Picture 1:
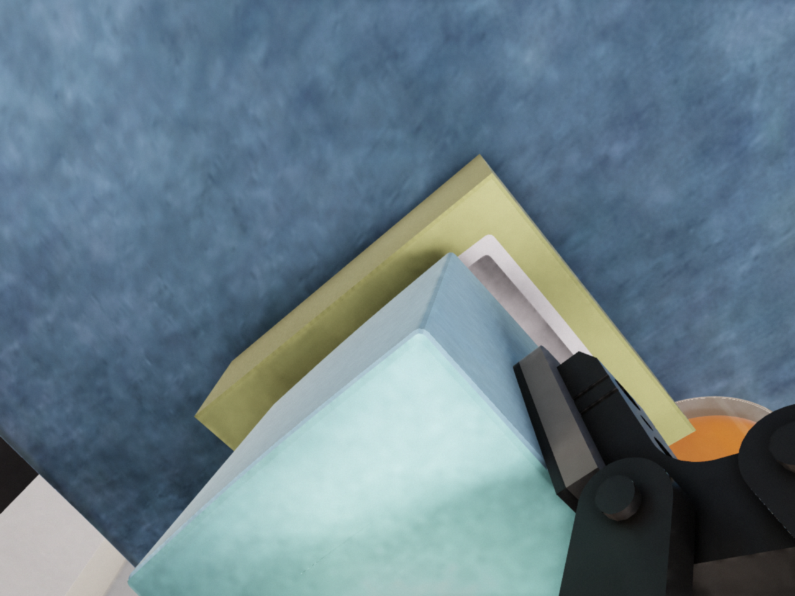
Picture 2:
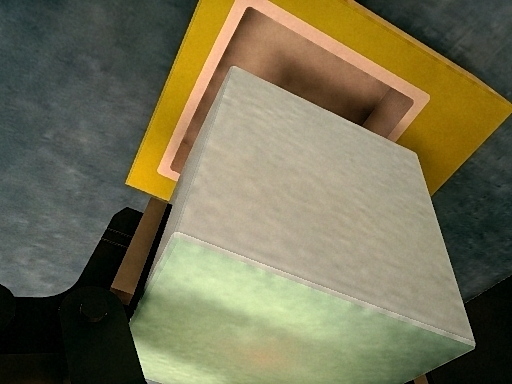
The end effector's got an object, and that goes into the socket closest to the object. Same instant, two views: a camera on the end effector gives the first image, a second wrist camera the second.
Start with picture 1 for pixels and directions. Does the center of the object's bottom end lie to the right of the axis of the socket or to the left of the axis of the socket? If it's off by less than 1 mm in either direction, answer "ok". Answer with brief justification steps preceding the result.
Leading end at (440, 422), socket at (466, 406)
Gap along the axis ≈ 17.0 mm
Pushed straight in, it lands at (439, 390)
Its miss has a component of 25.5 px to the left
Scale that way ≈ 3.17 px/mm
Offset = 25.5 / 3.17 = 8.0 mm
Final answer: left

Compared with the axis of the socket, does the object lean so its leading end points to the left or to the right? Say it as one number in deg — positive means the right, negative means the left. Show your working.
Leading end at (440, 422)
50 mm back along its center line: (422, 543)
If it were straight, that would be at (446, 571)
The difference has a component of 20.3 px to the left
At about 5.05 px/mm, that's 20.3 / 5.05 = 4.0 mm
Its tail end leans asin(4.0 / 50) = 5° that way, so its leading end points to the right
Final answer: 5

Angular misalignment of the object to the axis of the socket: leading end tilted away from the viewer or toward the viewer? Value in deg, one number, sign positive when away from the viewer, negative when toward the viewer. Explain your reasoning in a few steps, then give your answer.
If it were straight, the object would be seen about 36° from end-on
It's seen about 28° from end-on
Its tail end leans 36 - 28 = 8° toward the viewer, so its leading end points away from the viewer
Final answer: 8

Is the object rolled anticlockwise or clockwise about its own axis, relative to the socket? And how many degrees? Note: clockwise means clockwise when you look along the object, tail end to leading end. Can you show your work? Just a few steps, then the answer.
Across its leading end, its midline runs from (355, 330) to (522, 510)
Matched to the socket, that would run from (359, 327) to (517, 512)
So it's rolled about 2° anticlockwise
Final answer: anticlockwise, 2°

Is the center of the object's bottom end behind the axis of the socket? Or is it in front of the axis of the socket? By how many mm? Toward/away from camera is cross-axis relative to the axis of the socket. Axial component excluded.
in front, 6.8 mm

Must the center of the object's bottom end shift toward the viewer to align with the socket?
no
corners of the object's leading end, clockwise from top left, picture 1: (271, 403), (451, 247), (625, 442), (431, 569)
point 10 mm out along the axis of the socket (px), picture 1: (468, 425)
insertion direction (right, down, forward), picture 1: [0.05, -0.38, 0.92]
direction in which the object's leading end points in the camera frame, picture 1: [0.15, -0.26, 0.96]
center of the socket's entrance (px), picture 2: (284, 137)
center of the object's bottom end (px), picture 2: (279, 181)
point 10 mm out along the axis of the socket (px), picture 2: (285, 149)
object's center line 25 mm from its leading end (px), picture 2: (275, 229)
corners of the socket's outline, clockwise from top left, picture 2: (245, 3), (416, 101), (312, 231), (168, 169)
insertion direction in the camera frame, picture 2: [0.02, -0.57, 0.82]
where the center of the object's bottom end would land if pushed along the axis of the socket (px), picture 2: (278, 159)
